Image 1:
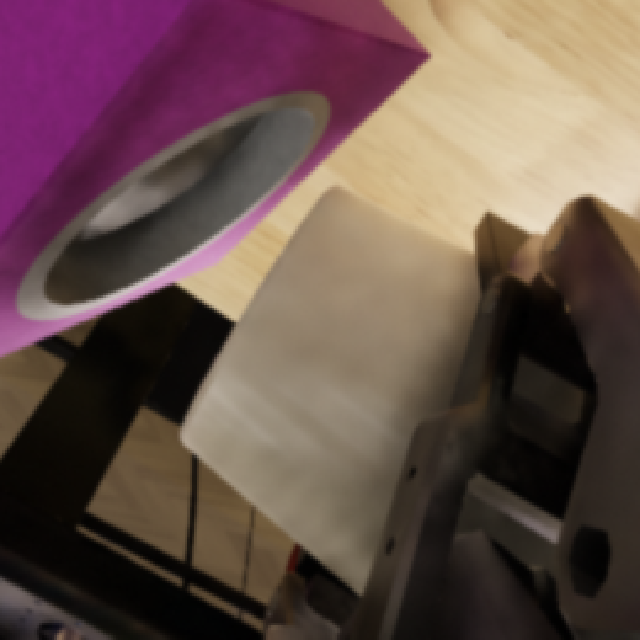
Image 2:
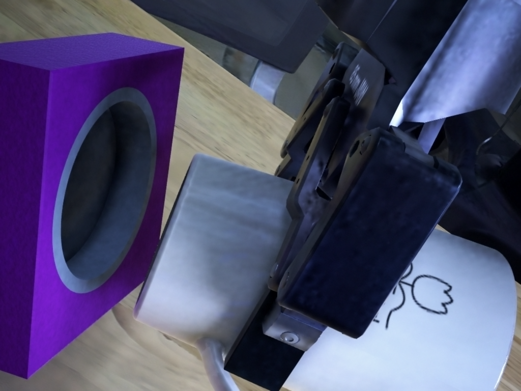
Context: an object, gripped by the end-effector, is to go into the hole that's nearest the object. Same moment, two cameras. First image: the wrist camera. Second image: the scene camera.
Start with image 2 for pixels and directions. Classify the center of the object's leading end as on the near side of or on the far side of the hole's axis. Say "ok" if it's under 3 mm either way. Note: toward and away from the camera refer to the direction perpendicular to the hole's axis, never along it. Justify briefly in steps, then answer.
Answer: Image 2: leading end at [163, 233], hole at [110, 191]
Image 1: leading end at [263, 301], hole at [195, 208]
Let g be the gap along the axis, d the offset away from image 2's camera, and s the offset downward in image 2
s ≈ 10.6 mm
In image 2 it looks 23.4 mm out along the axis: 0.91 g + 0.41 d - 0.01 s = 23.4
In image 1 it looks 0.6 mm across the axis (right is positive): 0.97 d + 0.24 s = 0.6
Solving: g = 26.7 mm, d = -2.0 mm
=> ok
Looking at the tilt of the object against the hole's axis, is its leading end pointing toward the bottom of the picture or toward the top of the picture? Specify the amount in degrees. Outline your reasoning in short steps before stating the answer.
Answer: Leading end at [163, 233]
50 mm back along its center line: [282, 278]
If it were straight, that would be at [286, 267]
The difference has a component of 13.1 px toward the bottom of the picture
At about 2.62 px/mm, that's 13.1 / 2.62 = 5.0 mm
Its back end leans asin(5.0 / 50) = 6° that way, so its leading end points toward the top of the picture
=> 6° up
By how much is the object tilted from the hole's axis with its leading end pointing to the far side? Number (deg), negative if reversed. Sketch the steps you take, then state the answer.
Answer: If it were straight, the object would be seen about 70° from end-on
It's seen about 91° from end-on
Its back end leans 91 - 70 = 21° to the far side, so its leading end points to the near side
=> -21
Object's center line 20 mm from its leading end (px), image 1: [331, 345]
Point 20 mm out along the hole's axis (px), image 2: [156, 203]
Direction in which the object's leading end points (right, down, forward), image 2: [-0.92, -0.36, -0.12]
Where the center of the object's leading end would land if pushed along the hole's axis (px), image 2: [101, 216]
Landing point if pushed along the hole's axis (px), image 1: [204, 216]
